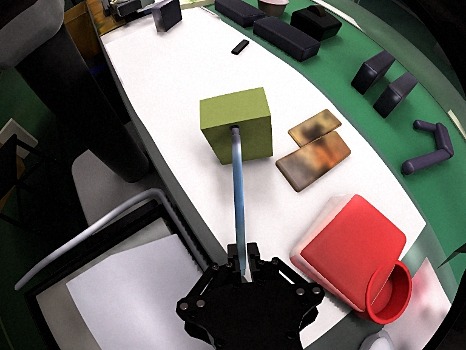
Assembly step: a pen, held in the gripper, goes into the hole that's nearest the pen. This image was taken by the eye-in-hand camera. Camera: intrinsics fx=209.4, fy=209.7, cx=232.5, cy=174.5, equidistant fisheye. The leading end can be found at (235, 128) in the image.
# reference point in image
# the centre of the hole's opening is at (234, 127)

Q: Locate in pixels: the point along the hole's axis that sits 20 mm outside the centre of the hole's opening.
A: (237, 146)

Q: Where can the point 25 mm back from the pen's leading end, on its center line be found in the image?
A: (236, 156)

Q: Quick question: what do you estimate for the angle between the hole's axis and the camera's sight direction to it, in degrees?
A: 55

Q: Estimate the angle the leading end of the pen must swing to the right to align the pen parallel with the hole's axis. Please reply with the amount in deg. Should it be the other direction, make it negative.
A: -5

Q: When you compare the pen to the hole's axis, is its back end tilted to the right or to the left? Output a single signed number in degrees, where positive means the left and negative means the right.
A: 5

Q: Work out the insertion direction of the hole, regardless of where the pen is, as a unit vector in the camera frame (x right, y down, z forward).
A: [-0.11, -0.92, 0.37]

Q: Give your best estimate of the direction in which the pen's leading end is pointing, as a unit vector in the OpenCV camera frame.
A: [-0.05, -1.00, 0.05]

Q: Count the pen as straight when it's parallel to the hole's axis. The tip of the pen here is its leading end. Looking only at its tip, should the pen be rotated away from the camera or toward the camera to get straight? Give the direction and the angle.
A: Away from the camera, 19°

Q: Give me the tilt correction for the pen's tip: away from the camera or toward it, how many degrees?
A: Away from the camera, 19°

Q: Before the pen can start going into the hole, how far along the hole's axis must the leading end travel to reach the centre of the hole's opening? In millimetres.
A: 2.9 mm

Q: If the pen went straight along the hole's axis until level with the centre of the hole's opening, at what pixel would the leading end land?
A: (235, 126)

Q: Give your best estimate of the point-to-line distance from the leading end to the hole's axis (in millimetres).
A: 2.8
